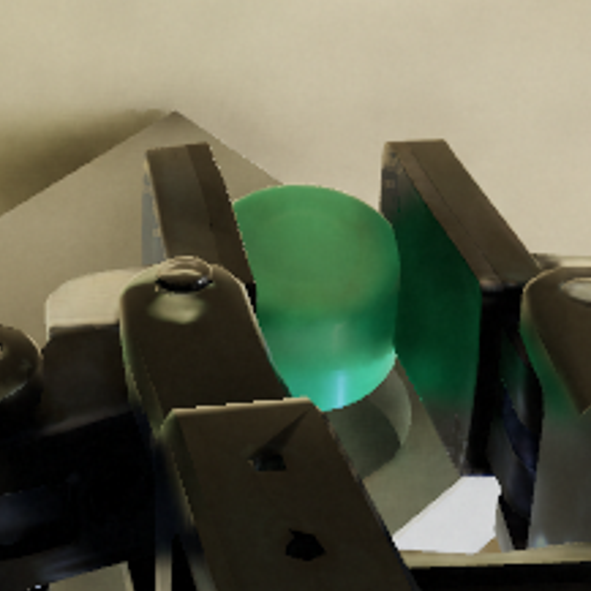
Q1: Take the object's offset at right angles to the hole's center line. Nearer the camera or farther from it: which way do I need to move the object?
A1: Nearer the camera.

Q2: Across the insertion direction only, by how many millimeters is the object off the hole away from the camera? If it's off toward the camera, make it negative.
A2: +4 mm

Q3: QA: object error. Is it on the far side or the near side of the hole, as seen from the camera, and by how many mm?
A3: Far side, 4 mm

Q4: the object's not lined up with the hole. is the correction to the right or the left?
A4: to the right

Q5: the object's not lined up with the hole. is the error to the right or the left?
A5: to the left

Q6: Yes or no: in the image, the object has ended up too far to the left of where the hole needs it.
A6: Yes
